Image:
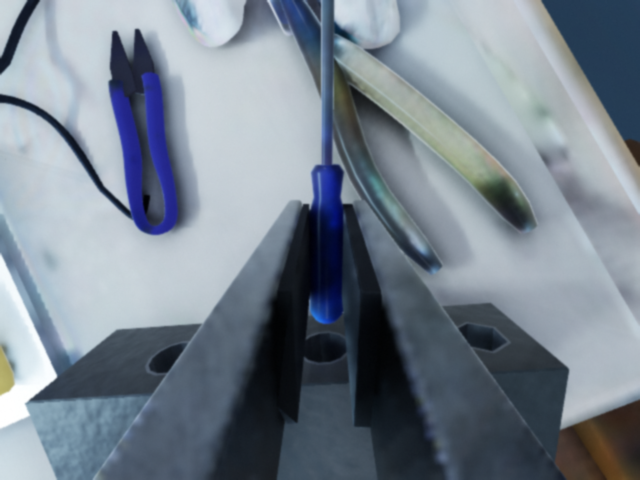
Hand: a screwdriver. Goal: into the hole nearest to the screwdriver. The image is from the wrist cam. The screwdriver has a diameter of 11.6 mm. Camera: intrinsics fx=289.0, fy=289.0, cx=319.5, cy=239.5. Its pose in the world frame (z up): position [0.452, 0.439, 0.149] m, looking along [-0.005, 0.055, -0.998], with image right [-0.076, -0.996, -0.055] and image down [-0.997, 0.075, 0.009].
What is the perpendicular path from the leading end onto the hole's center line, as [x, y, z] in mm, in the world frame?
[0.1, 1.8, -0.5]
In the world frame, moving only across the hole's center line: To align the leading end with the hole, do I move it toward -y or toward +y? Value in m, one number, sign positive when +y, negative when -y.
0.0018
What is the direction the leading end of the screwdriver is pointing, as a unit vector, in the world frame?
[-0.94, 0.09, -0.32]
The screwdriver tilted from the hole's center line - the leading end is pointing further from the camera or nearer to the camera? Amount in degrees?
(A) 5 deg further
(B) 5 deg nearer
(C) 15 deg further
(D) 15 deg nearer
A
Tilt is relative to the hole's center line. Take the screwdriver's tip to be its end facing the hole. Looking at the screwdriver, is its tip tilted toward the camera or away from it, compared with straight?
away
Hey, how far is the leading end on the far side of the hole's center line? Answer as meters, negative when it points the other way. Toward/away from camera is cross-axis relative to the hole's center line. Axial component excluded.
-0.0007
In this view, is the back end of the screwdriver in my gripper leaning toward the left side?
No
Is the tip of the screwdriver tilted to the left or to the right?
The tip is tilted to the left.
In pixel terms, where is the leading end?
(326, 316)
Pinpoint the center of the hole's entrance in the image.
(324, 346)
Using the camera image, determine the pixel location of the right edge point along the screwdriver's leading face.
(340, 316)
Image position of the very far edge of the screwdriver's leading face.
(325, 308)
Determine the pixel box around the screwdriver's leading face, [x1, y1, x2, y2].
[312, 308, 340, 325]
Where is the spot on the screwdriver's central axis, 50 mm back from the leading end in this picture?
(327, 164)
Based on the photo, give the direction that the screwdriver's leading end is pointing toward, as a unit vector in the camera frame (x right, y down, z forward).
[0.00, 0.94, 0.33]
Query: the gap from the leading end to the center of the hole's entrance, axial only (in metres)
0.0119 m
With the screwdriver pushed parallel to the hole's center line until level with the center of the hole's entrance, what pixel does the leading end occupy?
(329, 347)
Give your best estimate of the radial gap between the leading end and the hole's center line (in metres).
0.0019 m
